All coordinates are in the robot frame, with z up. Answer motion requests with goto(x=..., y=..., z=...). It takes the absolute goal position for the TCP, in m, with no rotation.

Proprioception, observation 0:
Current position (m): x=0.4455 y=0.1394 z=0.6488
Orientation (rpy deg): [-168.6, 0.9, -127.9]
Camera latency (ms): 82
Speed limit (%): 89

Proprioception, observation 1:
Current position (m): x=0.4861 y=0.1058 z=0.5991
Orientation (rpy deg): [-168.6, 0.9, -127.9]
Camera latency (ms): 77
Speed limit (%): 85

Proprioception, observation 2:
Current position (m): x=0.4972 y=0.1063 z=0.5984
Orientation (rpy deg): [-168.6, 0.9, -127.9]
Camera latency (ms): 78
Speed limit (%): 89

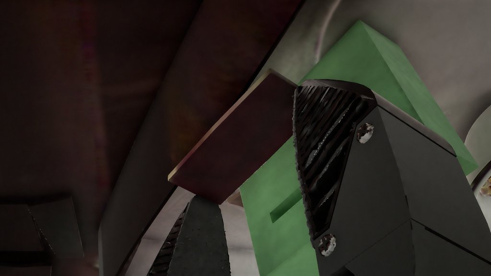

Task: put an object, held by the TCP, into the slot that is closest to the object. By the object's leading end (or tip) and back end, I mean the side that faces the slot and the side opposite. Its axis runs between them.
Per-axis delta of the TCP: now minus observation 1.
x=0.0111 y=0.0005 z=-0.0007
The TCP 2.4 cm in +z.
goto(x=0.4972, y=0.1063, z=0.6224)
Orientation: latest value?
[-168.6, 0.9, -127.9]
